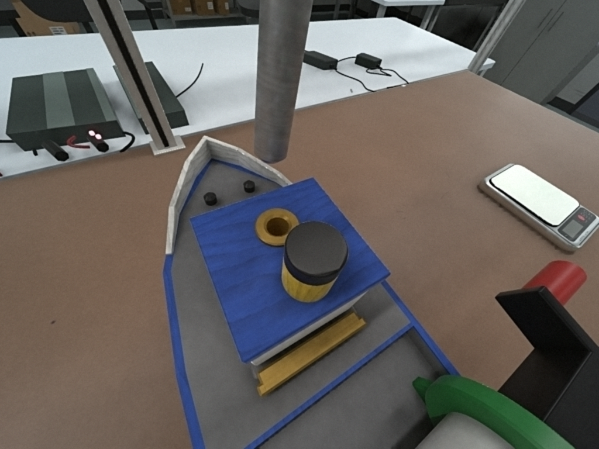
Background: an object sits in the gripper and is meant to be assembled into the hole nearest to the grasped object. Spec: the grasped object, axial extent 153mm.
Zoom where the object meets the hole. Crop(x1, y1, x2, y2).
crop(100, 50, 430, 380)
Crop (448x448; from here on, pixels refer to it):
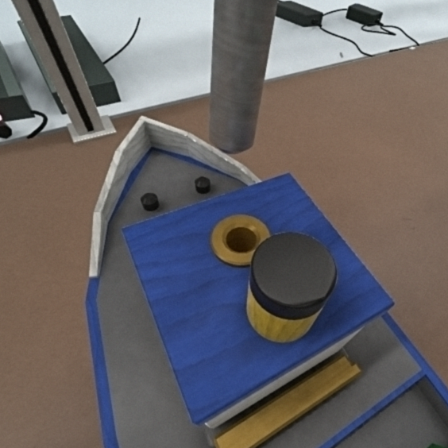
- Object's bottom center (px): (230, 147)
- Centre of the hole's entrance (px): (241, 237)
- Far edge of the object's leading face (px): (230, 136)
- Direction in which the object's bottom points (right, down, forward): [-0.19, 0.65, 0.73]
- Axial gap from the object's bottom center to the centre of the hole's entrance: 33.0 mm
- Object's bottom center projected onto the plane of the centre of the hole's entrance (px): (231, 246)
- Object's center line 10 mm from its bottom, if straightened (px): (229, 94)
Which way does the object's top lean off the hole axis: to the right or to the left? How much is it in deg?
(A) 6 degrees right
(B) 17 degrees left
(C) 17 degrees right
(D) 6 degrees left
A
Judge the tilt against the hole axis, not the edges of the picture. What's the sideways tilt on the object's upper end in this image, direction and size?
Right, 6°
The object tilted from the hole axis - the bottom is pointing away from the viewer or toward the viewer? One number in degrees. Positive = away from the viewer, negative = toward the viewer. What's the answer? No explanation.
-6
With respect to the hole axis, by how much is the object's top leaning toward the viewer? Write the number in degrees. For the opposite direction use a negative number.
-6
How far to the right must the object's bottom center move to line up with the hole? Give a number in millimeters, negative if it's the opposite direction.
+2.6
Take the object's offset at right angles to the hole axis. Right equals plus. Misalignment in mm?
-2.6 mm
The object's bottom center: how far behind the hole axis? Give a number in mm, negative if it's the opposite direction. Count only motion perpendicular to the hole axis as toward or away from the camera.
-3.1
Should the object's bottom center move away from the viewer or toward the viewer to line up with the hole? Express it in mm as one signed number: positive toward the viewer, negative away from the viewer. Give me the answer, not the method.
-3.1
